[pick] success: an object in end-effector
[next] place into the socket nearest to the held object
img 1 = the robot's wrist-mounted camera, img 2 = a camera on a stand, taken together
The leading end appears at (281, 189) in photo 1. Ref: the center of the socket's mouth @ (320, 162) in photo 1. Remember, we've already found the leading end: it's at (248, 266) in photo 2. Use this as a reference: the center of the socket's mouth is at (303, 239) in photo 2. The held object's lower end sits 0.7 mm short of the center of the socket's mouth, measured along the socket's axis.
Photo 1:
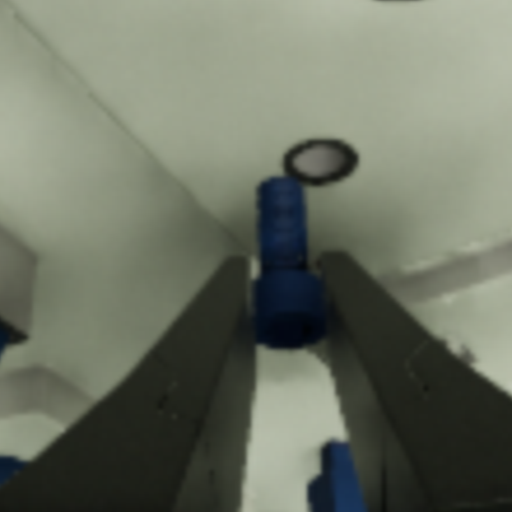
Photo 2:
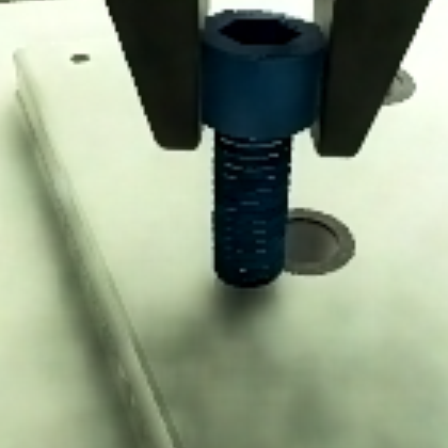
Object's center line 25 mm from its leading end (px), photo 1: (288, 311)
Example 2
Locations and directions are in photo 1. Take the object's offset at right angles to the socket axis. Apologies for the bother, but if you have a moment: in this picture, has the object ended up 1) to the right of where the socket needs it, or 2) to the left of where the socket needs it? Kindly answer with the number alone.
2
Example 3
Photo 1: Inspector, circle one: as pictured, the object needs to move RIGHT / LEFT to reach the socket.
Right
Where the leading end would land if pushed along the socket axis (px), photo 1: (280, 186)
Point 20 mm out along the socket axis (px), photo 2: (320, 98)
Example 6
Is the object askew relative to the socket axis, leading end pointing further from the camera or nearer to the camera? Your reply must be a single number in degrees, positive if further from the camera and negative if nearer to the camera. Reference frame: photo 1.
1
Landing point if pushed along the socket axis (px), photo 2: (248, 271)
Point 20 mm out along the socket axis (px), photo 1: (329, 260)
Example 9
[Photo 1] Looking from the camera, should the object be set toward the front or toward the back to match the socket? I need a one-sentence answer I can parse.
It should be set toward the front.
